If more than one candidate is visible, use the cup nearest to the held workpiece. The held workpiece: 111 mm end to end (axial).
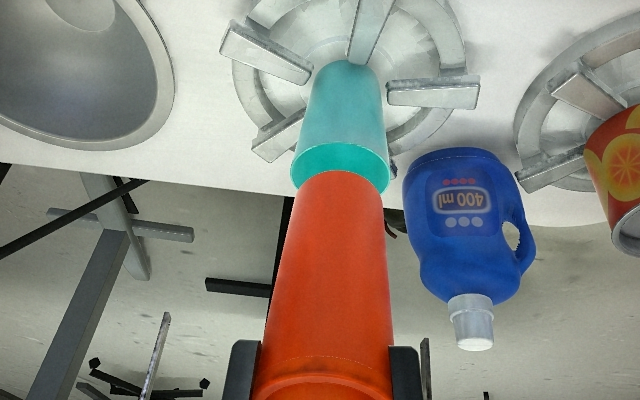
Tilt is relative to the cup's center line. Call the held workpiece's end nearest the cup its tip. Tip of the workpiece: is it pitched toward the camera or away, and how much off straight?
Away, 19°
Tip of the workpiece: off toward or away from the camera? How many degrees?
Away, 19°
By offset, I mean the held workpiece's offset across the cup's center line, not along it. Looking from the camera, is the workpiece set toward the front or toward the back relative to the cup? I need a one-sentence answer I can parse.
It is set toward the front.
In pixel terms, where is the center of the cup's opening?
[340, 177]
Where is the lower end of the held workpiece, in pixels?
[338, 207]
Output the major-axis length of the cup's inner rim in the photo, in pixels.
96 px
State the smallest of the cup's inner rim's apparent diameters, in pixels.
63 px
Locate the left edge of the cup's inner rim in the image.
[292, 174]
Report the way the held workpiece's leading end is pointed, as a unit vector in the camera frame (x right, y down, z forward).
[0.08, -0.56, 0.83]
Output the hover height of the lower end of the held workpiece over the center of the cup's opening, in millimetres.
33.3 mm
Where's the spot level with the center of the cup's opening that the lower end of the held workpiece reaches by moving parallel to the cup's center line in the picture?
[342, 146]
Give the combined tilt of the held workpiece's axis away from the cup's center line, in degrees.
19°
